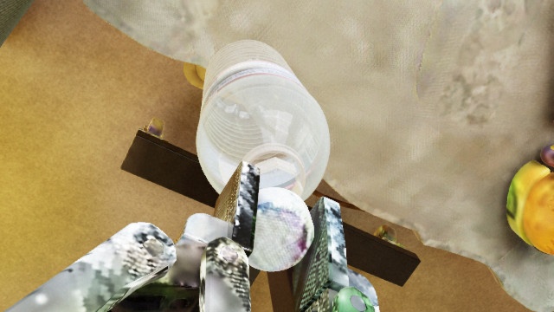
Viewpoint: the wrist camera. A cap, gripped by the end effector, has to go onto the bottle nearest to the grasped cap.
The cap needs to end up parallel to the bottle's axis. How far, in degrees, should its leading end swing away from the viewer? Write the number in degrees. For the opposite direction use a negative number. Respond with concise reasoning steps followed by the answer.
If it were straight, the cap would be seen about 30° from end-on
It's seen about 29° from end-on
Its tail end leans 30 - 29 = 1° toward the viewer, so its leading end points away from the viewer
=> -1

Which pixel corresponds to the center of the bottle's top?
[275, 190]

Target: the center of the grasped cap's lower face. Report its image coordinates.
[271, 222]

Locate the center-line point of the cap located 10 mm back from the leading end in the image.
[274, 237]

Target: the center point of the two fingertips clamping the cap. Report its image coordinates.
[277, 202]

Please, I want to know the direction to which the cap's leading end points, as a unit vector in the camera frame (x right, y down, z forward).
[-0.11, -0.34, 0.93]

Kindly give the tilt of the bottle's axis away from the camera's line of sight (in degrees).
27°

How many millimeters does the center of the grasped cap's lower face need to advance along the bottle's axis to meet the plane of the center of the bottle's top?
22.8 mm

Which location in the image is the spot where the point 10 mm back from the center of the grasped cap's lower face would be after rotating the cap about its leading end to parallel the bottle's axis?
[274, 238]

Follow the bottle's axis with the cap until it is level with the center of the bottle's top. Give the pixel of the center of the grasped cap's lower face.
[265, 193]
